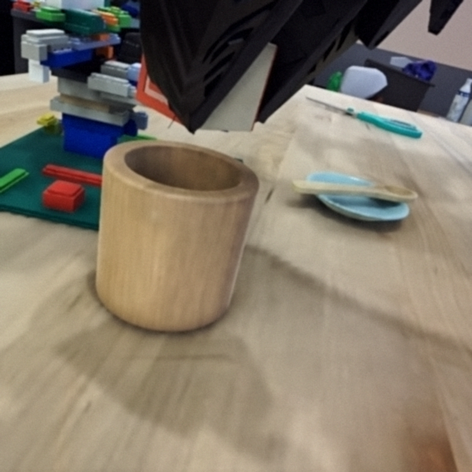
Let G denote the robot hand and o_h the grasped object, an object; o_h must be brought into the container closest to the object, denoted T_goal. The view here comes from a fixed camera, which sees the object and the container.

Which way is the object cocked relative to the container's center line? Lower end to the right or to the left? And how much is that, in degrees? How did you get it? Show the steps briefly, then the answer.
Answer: Lower end at (195, 116)
10 mm back along its center line: (202, 87)
If it were straight, that would be at (199, 86)
The difference has a component of 2.1 px to the right
At about 3.01 px/mm, that's 2.1 / 3.01 = 0.7 mm
Its top leans asin(0.7 / 10) = 4° that way, so its lower end points to the left
So: left, 4°

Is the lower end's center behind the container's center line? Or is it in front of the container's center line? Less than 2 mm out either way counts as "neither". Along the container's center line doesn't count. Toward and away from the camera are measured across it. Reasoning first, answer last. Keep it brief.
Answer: Lower end at (195, 116), container at (184, 165)
Gap along the axis ≈ 19.6 mm
Pushed straight in, it lands at (186, 169)
Its miss has a component of 3.5 px toward the viewer
Scale that way ≈ 0.93 px/mm
Offset = 3.5 / 0.93 = 3.8 mm
So: in front

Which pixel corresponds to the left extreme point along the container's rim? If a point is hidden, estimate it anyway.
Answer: (124, 154)

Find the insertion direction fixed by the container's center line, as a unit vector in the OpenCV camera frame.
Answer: [-0.21, 0.86, 0.47]

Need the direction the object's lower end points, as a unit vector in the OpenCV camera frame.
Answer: [-0.28, 0.86, 0.43]
